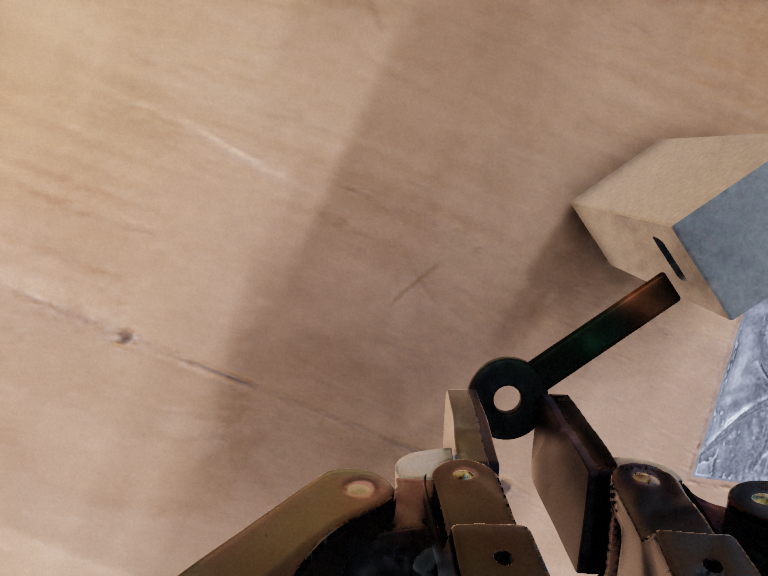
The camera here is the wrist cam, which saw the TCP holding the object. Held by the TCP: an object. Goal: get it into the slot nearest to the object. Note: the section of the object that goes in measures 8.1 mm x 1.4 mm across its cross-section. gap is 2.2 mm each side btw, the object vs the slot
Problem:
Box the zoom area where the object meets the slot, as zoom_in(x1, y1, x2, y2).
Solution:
zoom_in(518, 180, 768, 430)
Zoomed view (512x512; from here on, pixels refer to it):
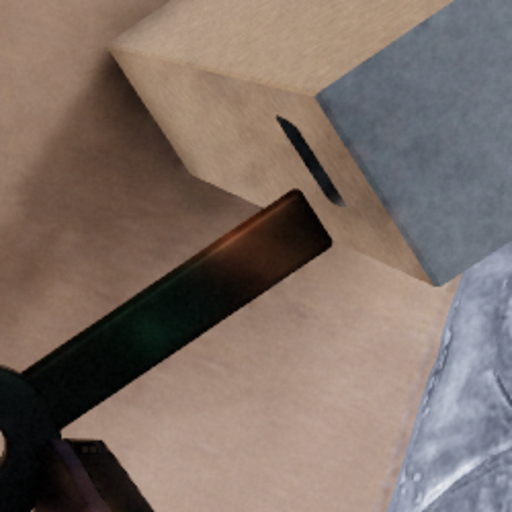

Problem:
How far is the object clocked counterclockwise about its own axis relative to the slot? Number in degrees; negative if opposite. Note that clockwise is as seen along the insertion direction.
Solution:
-1.2

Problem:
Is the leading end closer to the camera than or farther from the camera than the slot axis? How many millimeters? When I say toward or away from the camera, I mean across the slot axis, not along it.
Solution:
3 mm closer

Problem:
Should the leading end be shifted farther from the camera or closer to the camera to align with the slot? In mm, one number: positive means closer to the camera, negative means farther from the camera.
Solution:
-3
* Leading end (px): (317, 215)
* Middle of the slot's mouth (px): (311, 162)
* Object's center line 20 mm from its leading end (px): (165, 320)
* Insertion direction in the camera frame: [0.82, -0.57, -0.09]
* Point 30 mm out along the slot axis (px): (87, 313)
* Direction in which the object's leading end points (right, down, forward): [0.80, -0.58, -0.11]
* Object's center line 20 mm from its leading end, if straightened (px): (164, 317)
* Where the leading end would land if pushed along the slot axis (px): (345, 196)
